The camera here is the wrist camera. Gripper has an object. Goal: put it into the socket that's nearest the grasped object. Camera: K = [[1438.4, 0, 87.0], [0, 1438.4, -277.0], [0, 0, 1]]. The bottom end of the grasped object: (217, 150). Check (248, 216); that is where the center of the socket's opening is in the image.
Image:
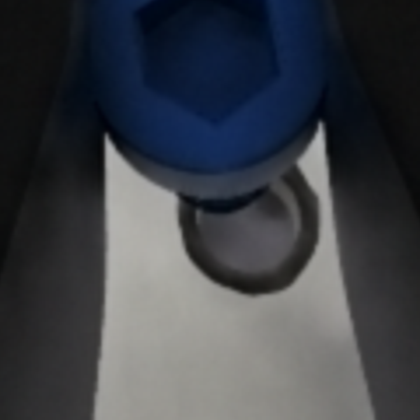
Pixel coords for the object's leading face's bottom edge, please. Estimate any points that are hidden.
(219, 214)
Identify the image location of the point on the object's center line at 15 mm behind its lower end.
(211, 100)
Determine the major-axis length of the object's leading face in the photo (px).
126
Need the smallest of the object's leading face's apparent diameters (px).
120
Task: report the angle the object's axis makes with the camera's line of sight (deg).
11
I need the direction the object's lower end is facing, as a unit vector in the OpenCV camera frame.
[0.10, 0.46, 0.88]
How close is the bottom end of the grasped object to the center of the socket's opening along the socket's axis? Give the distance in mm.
Unclear from nearly end-on: probably 26 to 40 mm. A side view would help.
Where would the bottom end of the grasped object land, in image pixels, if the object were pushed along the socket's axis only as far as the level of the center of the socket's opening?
(216, 219)
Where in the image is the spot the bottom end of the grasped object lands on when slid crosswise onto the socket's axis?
(258, 147)
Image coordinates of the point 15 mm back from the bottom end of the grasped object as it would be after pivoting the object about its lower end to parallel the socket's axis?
(217, 101)
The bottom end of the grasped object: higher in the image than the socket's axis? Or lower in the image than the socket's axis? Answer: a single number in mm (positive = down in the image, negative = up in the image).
0.2
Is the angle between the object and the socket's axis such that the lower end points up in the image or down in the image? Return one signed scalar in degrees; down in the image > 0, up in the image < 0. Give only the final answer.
0
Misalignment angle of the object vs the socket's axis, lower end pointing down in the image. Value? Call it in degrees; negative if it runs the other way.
0
